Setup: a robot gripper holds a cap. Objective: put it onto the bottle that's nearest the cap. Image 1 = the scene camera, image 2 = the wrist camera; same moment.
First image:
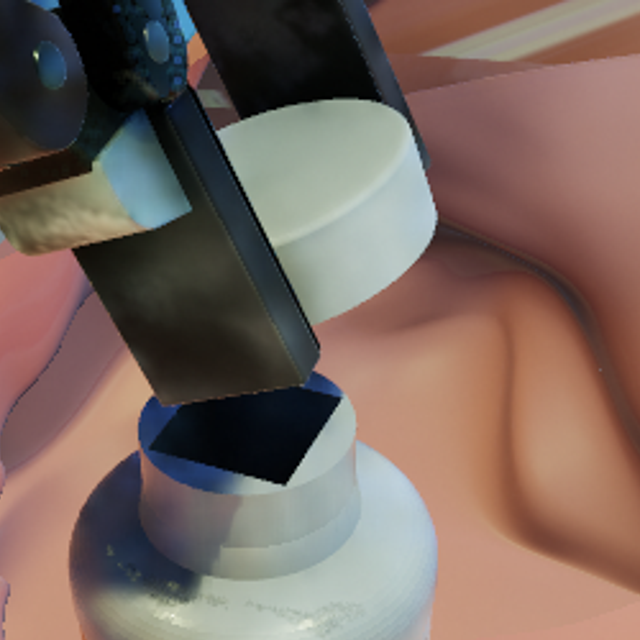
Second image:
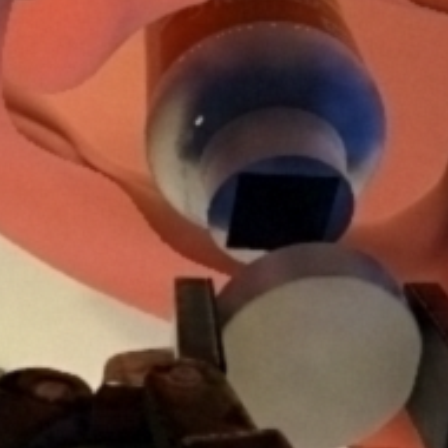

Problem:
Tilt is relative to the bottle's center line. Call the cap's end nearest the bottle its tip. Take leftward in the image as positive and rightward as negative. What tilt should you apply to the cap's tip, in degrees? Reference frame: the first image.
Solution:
17.3°
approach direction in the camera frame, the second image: [0.04, -0.57, 0.82]
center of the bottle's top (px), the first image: (246, 422)
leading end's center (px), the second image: (306, 335)
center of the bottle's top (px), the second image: (281, 214)
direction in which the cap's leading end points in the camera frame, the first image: [0.34, 0.77, 0.54]
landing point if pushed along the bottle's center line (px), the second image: (287, 236)
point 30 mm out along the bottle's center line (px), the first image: (238, 241)
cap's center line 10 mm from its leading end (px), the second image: (315, 364)
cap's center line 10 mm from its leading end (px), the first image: (264, 189)
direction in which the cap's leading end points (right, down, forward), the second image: [0.08, -0.30, 0.95]
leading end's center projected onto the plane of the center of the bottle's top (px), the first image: (292, 422)
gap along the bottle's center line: 27.7 mm
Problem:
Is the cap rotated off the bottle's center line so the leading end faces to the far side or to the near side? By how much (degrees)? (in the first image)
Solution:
near side, 4.9 degrees
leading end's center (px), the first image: (289, 255)
